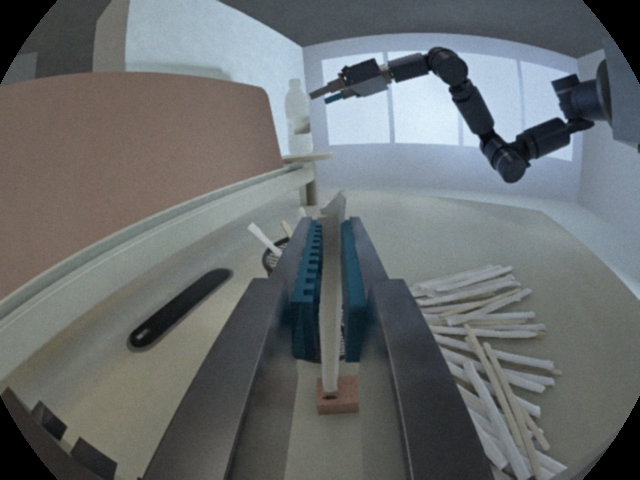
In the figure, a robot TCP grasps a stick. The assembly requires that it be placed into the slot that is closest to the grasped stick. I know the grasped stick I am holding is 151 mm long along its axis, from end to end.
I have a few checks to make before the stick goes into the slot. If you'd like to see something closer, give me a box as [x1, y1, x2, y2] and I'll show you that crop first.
[270, 320, 370, 420]
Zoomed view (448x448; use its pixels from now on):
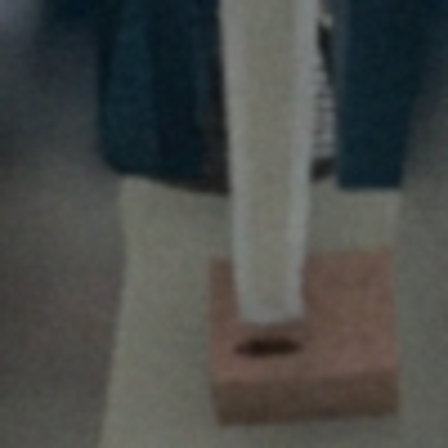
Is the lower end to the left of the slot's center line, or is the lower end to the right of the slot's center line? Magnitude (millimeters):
1.0 mm right
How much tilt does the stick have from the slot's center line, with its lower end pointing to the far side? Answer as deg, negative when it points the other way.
10
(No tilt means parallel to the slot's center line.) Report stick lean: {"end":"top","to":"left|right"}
{"end":"top","to":"right"}
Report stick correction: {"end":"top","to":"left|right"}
{"end":"top","to":"left"}
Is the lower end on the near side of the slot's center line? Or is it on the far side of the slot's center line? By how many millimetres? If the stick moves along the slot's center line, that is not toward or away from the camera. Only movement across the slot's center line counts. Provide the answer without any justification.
4.5 mm to the far side
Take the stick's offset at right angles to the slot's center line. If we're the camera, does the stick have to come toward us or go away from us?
toward us
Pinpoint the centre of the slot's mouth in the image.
(267, 347)
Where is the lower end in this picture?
(269, 318)
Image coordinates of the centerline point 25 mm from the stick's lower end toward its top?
(271, 257)
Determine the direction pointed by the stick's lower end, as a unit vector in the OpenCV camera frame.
[0.03, 0.84, 0.54]
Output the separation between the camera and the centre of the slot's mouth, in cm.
19.3 cm
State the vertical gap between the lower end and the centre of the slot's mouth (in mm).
2.4
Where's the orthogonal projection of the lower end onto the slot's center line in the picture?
(266, 340)
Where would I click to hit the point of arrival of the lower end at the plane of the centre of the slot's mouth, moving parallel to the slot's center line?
(270, 325)
